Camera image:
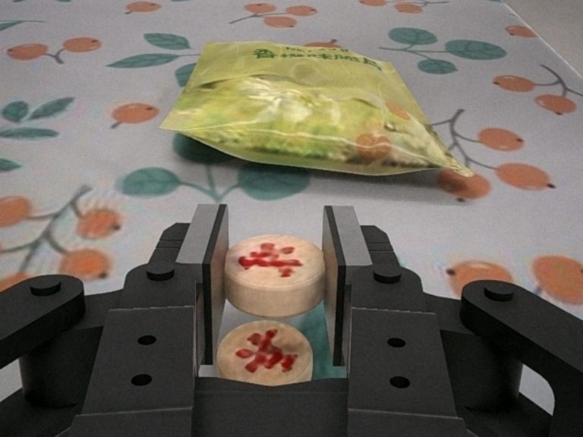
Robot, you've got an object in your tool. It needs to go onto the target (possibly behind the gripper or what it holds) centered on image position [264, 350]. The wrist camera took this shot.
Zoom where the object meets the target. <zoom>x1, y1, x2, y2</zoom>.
<zoom>130, 200, 350, 420</zoom>
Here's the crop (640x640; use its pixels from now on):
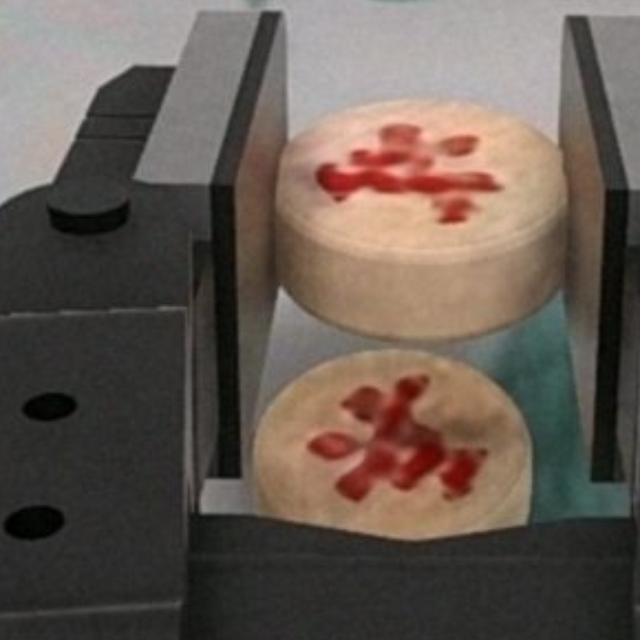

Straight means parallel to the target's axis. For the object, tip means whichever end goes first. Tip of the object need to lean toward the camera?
No

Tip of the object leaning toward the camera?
Yes

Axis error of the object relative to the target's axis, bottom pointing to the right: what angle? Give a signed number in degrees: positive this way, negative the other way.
0

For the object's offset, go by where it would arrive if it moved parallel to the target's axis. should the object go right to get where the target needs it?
no

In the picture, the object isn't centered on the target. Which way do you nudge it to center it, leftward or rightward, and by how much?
Leftward, 2.3 mm
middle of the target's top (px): (392, 438)
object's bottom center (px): (421, 264)
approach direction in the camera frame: [-0.03, 0.83, 0.56]
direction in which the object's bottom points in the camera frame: [-0.02, 0.89, 0.45]
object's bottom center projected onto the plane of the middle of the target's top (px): (418, 437)
